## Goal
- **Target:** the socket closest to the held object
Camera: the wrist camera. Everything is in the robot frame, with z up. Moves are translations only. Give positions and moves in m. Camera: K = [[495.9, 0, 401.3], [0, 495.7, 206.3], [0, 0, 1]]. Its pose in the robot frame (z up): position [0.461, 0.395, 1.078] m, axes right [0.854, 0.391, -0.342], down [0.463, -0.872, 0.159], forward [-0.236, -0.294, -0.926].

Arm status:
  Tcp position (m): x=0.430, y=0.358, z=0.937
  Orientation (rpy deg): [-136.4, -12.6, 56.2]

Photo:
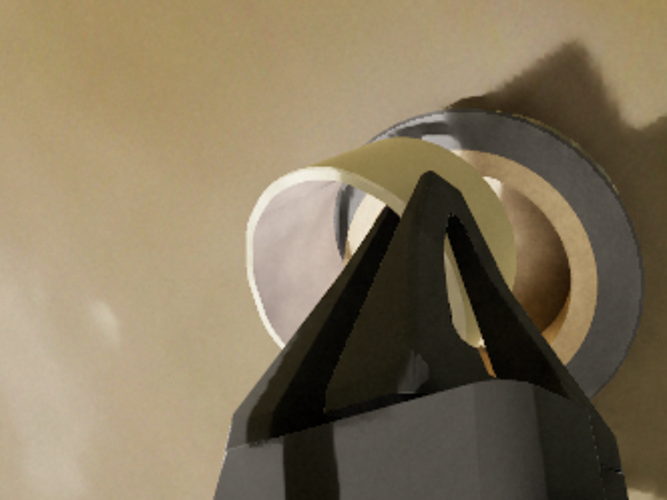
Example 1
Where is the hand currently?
x=0.430, y=0.358, z=0.937
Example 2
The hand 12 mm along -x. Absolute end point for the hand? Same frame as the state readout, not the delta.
x=0.418, y=0.358, z=0.937
